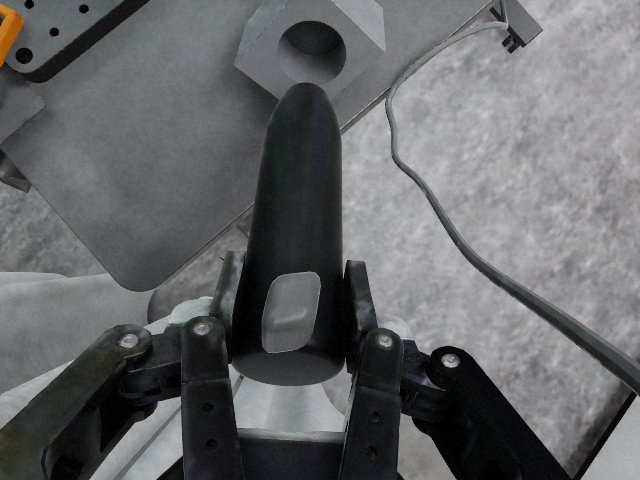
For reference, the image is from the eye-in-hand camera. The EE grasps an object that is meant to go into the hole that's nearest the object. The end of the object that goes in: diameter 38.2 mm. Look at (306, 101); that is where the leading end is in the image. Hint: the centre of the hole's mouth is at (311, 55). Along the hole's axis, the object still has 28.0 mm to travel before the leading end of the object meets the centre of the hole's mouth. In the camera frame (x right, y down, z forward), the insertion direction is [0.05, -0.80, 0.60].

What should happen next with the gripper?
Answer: Move the object 10.5 mm to the near side. Then slide it straight in.
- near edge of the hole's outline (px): (315, 20)
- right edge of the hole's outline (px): (346, 59)
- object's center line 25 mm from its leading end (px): (303, 131)
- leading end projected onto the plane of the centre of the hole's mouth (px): (309, 71)
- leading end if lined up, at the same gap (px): (308, 84)
